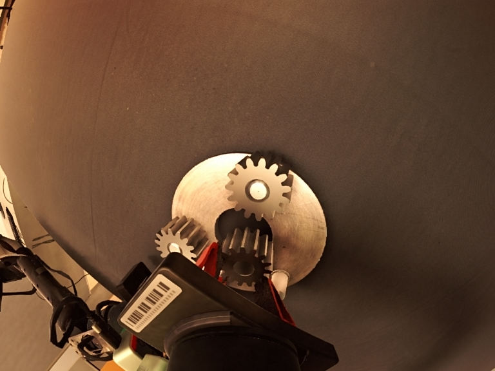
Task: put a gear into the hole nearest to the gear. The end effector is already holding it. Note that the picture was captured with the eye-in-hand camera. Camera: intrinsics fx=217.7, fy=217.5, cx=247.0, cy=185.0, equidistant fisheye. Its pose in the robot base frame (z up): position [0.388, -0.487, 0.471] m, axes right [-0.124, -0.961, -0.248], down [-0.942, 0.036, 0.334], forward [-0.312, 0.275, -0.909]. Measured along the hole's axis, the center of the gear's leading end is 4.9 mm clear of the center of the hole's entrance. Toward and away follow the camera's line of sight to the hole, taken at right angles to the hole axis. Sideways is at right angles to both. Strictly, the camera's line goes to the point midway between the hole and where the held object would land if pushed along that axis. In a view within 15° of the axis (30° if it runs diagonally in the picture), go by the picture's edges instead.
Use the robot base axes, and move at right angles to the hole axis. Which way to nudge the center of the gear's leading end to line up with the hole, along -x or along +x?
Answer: +x
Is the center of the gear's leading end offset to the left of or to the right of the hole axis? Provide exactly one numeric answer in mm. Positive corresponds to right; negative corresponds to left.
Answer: 8.6
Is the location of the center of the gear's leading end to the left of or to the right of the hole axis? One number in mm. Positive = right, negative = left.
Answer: 8.6
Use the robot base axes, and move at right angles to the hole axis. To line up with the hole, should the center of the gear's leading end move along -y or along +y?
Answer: +y
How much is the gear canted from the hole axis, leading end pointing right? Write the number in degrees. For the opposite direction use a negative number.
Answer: -7
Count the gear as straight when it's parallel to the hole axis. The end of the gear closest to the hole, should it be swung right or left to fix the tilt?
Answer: It should be swung right.
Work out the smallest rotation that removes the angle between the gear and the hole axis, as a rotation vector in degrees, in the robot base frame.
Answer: [-6, 3, 0]
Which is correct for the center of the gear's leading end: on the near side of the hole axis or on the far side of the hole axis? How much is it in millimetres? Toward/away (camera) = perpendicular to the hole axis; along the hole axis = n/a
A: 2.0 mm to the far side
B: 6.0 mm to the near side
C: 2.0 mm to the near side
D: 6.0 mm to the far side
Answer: D
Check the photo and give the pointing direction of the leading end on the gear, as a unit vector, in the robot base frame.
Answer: [0.06, 0.11, -0.99]
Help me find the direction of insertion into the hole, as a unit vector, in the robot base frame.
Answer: [0.00, 0.00, -1.00]
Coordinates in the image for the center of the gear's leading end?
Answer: [248, 247]
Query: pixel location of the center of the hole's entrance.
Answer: [242, 235]
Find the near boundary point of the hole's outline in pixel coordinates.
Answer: [253, 211]
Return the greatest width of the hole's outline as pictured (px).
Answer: 60 px
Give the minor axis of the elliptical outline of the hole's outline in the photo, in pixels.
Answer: 48 px
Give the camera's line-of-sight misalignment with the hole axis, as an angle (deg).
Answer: 36°
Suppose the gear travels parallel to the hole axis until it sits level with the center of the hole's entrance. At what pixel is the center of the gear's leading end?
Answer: [249, 244]
